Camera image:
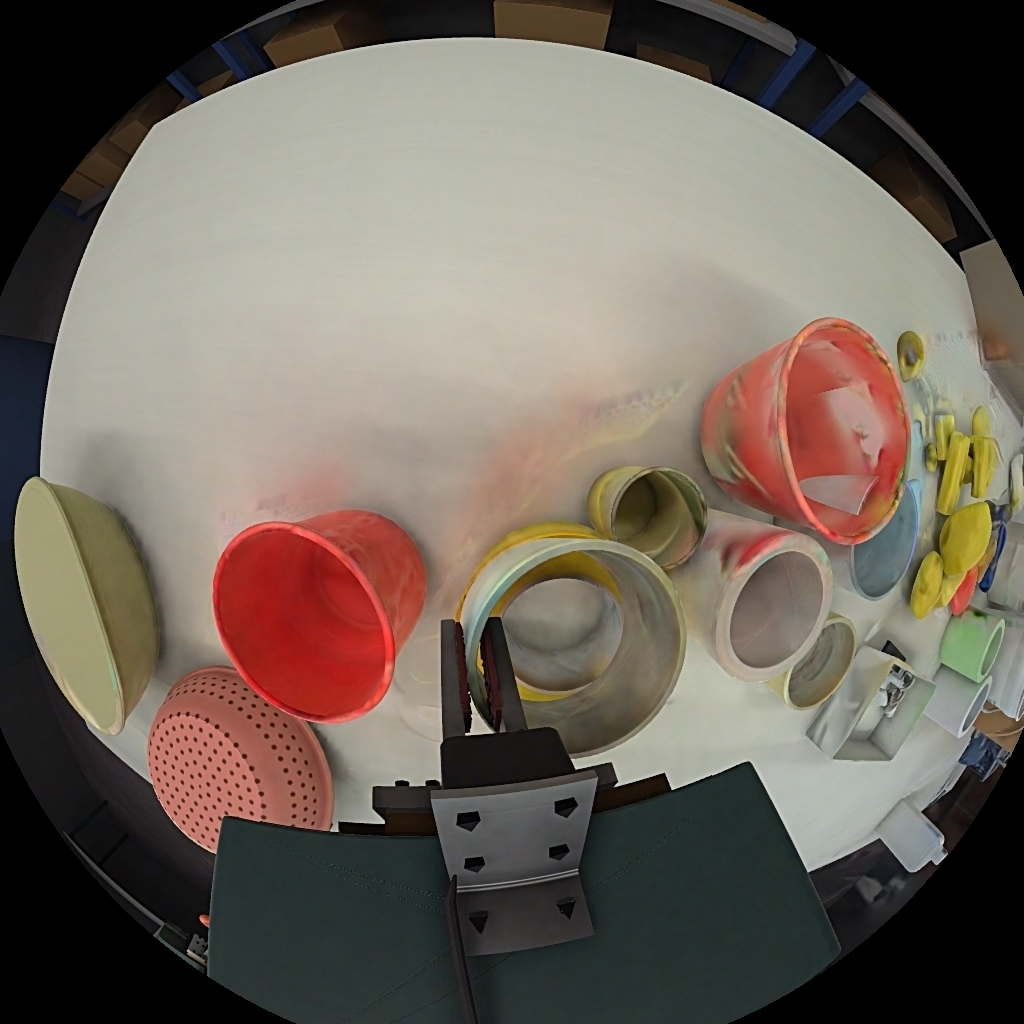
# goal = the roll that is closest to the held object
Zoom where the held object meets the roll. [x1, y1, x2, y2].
[300, 280, 790, 770]
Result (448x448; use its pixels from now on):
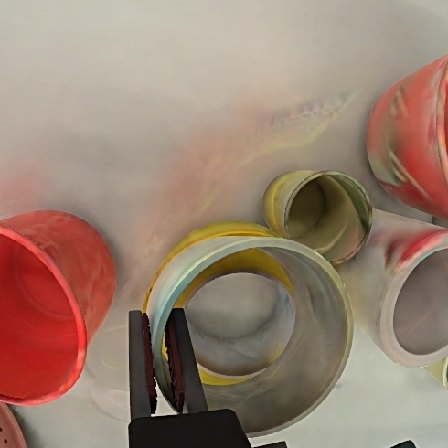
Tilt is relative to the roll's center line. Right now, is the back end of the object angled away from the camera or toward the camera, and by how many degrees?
Toward the camera, 8 degrees
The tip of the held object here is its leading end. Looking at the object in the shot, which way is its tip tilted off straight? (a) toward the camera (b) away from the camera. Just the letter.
b
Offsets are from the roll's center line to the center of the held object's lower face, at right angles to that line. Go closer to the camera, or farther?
Farther.
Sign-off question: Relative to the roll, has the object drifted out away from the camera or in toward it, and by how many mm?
In toward the camera, 27.9 mm
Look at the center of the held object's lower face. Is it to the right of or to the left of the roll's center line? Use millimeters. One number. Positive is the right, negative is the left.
-5.1
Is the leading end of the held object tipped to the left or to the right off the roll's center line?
Left
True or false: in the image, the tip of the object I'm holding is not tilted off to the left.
False
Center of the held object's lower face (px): (228, 317)
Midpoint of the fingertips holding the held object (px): (156, 323)
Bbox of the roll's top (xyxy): [141, 231, 333, 404]
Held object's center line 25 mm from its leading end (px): (242, 329)
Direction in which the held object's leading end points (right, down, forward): [-0.17, 0.06, 0.98]
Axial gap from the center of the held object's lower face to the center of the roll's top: 38.3 mm
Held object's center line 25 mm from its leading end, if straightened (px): (232, 338)
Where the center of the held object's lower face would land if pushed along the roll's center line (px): (223, 293)
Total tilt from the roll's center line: 15°
